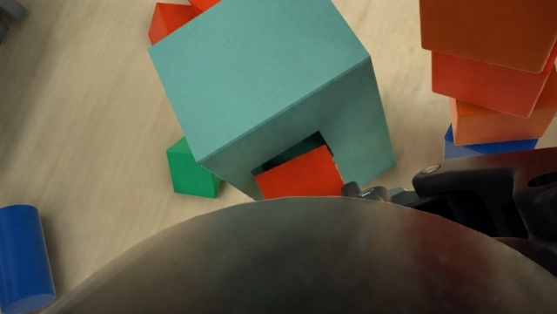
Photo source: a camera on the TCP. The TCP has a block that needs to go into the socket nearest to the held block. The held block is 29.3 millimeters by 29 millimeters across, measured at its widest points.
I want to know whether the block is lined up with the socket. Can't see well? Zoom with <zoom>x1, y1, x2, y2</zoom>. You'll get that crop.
<zoom>190, 100, 340, 250</zoom>
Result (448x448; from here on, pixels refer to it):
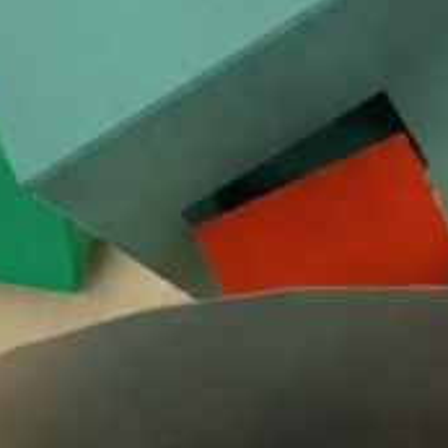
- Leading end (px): (324, 213)
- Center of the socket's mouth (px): (312, 188)
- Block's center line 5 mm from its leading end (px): (337, 246)
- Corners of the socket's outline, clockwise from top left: (178, 213), (383, 89), (430, 165), (251, 271)
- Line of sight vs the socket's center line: 66.8°
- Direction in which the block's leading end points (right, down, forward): [-0.33, -0.85, 0.41]
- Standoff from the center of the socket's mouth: 4 mm
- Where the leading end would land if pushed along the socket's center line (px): (310, 188)
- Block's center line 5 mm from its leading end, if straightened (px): (340, 244)
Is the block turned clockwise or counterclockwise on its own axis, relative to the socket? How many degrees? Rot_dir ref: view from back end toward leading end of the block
Clockwise, 1.9°
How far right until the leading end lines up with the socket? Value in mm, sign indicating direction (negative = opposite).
0
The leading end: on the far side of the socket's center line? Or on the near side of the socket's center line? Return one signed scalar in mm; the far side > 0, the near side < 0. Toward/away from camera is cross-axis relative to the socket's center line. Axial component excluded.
0
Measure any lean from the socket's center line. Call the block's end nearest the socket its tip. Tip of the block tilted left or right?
Right
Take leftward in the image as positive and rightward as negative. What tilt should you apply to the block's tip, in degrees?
6.0°
